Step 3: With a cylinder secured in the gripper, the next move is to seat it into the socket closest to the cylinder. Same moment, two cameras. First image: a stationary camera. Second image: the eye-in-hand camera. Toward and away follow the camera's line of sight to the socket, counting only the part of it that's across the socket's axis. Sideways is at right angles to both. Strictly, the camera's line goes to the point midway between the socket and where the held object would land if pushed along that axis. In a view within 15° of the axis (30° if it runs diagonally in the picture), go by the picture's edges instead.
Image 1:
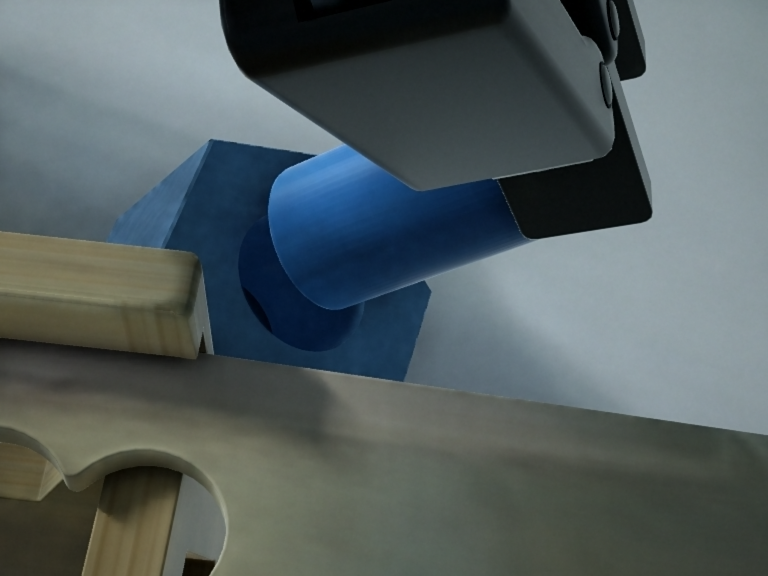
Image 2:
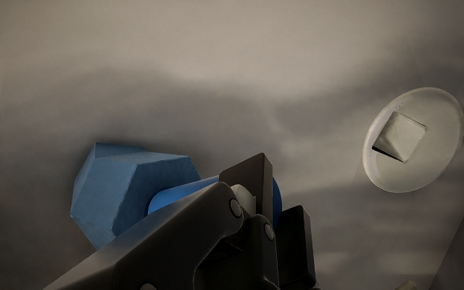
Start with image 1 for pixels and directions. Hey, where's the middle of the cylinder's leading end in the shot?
(312, 239)

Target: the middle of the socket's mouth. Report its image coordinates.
(303, 280)

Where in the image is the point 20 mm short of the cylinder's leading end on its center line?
(399, 206)

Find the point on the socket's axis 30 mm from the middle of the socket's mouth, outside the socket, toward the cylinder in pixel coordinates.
(394, 222)

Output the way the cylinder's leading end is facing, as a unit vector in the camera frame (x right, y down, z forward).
[-0.82, 0.29, 0.50]

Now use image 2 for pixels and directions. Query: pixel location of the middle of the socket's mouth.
(167, 214)

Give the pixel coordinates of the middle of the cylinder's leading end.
(168, 218)

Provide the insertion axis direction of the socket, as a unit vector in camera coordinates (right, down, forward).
[-0.71, -0.05, 0.70]

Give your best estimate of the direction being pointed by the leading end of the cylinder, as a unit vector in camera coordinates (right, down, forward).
[-0.78, 0.25, 0.57]

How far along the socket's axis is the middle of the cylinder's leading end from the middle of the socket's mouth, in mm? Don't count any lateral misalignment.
8.3 mm

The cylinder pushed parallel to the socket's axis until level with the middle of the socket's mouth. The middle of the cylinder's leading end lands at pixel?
(158, 216)

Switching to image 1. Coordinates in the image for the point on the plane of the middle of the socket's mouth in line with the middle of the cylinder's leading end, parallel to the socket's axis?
(289, 255)

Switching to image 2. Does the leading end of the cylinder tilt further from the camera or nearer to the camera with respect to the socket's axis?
nearer

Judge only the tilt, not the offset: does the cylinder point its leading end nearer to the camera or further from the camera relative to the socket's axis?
nearer

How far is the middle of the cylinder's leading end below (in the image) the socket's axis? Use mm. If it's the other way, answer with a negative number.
+1.9

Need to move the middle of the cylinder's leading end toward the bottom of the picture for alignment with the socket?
no

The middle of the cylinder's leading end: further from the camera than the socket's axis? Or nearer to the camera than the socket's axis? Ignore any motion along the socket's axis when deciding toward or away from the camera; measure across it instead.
nearer

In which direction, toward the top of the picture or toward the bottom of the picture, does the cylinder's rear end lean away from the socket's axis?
up

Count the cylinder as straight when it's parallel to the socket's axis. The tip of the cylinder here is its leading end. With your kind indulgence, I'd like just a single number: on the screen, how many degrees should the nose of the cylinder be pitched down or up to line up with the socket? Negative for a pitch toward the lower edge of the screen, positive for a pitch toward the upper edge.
+19°
